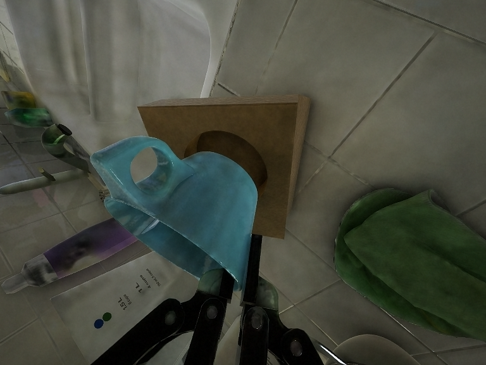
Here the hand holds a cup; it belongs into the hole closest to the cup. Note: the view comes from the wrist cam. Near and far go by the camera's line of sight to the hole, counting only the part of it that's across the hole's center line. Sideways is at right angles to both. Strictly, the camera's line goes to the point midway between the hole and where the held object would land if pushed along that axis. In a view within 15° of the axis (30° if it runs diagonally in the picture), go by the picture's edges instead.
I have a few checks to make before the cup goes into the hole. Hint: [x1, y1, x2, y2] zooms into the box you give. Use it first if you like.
[120, 100, 340, 320]
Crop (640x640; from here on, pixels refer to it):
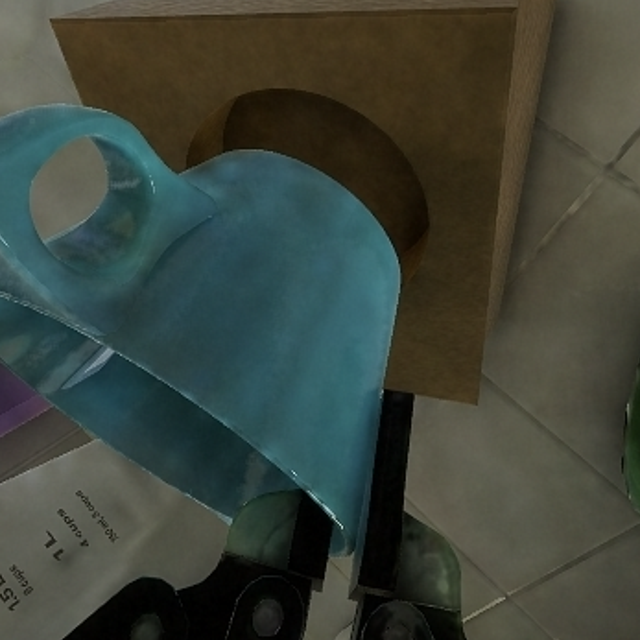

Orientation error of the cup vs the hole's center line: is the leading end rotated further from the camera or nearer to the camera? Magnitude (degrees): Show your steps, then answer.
Leading end at (297, 243)
50 mm back along its center line: (191, 385)
If it were straight, that would be at (215, 373)
The difference has a component of 28.7 px further from the camera
At about 2.4 px/mm, that's 28.7 / 2.4 = 12.0 mm
Its tail end leans asin(12.0 / 50) = 14° that way, so its leading end points nearer to the camera
Answer: Nearer, 14 degrees

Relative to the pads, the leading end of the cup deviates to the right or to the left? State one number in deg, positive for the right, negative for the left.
14

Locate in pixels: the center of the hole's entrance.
(301, 215)

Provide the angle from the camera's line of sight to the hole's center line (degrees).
39 degrees

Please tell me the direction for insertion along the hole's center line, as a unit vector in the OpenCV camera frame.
[0.26, -0.56, 0.78]

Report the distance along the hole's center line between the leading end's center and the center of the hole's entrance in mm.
12.2 mm

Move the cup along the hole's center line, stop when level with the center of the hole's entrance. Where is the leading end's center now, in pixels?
(311, 221)
